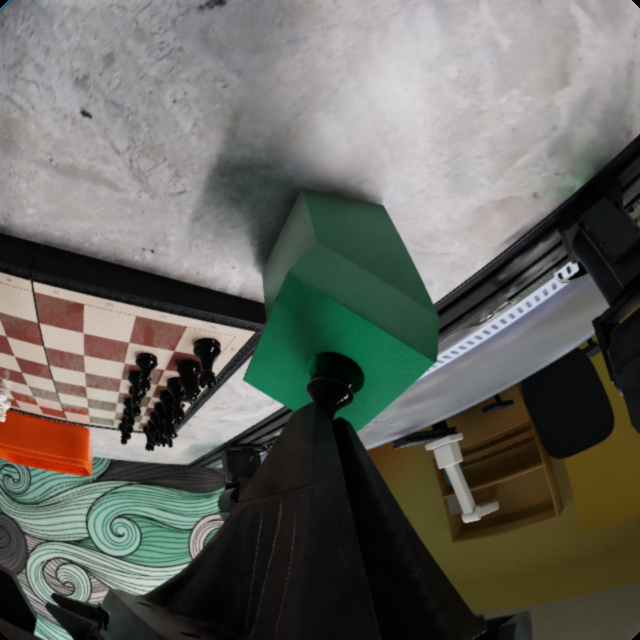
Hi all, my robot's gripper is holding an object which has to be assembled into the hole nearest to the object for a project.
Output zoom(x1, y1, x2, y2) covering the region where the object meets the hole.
zoom(260, 300, 370, 410)
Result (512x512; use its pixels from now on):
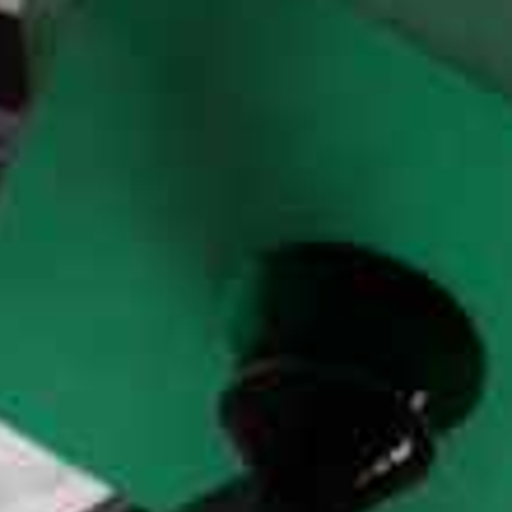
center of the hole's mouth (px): (352, 348)
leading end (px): (338, 383)
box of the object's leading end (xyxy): [237, 327, 442, 433]
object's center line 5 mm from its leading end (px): (321, 445)
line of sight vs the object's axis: 64°
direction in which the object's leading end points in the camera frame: [0.26, -0.76, 0.60]
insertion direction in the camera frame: [0.33, -0.54, 0.77]
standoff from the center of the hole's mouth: 3.4 mm
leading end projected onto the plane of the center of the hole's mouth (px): (352, 352)
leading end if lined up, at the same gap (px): (339, 379)
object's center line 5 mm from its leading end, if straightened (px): (316, 433)

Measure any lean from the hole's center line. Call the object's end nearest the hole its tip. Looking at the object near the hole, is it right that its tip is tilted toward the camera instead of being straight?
Yes

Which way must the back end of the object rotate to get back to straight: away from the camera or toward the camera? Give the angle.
Toward the camera, 15°

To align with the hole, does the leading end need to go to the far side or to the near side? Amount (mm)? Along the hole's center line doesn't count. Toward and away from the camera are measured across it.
near side, 0.4 mm

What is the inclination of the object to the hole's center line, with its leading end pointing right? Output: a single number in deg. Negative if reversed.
-7

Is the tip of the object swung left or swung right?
It's swung left.
